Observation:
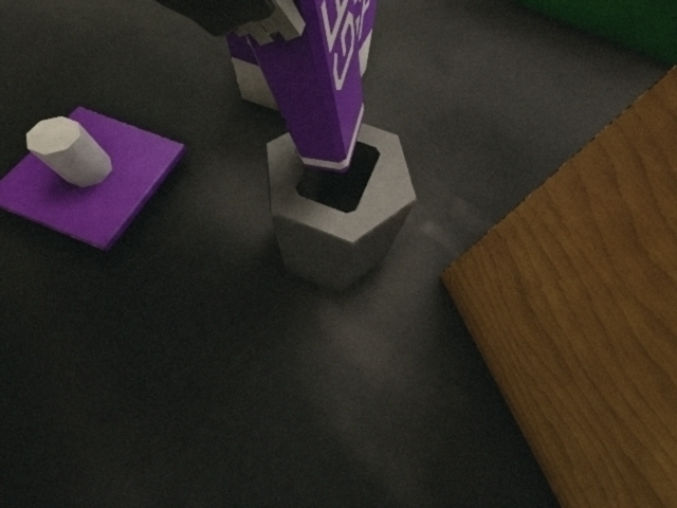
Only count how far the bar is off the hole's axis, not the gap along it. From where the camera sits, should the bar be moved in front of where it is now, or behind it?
in front
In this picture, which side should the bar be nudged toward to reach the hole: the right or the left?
It should be nudged toward the right.
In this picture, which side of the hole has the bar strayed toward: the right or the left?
It has strayed toward the left.
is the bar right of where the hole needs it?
no
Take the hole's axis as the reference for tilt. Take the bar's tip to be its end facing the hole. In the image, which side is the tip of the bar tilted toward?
Right
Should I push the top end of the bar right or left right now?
Right
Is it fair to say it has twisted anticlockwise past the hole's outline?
Yes
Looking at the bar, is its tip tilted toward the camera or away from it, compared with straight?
away
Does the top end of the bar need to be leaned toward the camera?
No
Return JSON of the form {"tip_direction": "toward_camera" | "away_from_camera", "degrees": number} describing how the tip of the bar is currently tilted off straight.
{"tip_direction": "away_from_camera", "degrees": 8}
